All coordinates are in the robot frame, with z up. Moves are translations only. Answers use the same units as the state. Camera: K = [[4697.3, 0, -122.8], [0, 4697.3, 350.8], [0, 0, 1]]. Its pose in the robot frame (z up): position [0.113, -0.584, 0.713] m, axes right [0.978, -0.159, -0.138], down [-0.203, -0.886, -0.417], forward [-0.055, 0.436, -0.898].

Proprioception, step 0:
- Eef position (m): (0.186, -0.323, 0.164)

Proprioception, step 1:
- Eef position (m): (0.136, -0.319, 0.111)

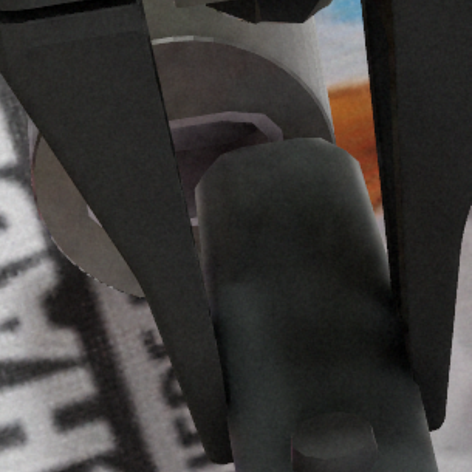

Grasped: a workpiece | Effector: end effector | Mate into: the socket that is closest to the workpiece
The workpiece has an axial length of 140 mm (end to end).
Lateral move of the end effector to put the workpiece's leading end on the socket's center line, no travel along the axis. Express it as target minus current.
(-0.014, -0.001, -0.003)

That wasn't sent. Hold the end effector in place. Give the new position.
(0.136, -0.319, 0.111)
